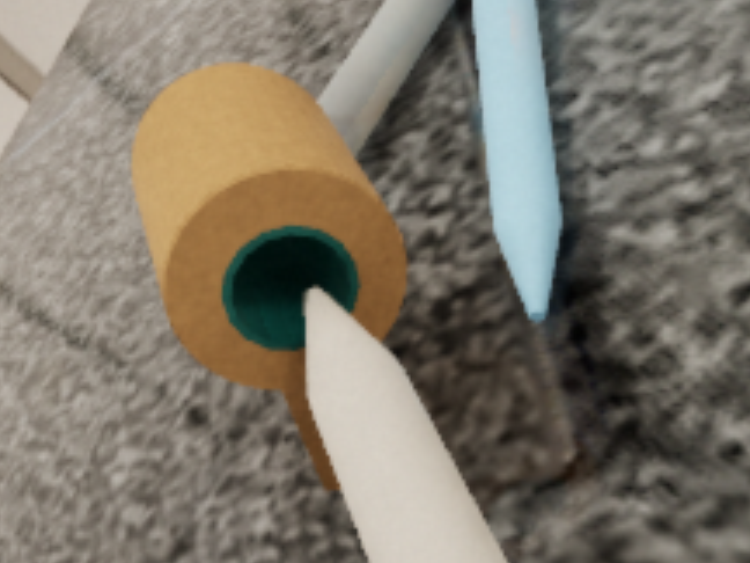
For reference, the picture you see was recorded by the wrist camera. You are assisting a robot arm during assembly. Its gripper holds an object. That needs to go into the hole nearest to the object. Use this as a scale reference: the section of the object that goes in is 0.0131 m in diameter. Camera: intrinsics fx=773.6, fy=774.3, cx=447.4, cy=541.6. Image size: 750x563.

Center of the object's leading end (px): [314, 296]
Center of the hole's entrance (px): [292, 292]
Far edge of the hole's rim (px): [313, 338]
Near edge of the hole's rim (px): [268, 239]
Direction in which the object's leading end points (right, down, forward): [-0.35, -0.74, 0.57]
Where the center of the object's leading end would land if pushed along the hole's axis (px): [309, 285]
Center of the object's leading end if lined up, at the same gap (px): [297, 302]
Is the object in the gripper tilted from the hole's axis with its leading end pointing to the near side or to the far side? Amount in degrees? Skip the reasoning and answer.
1° to the near side
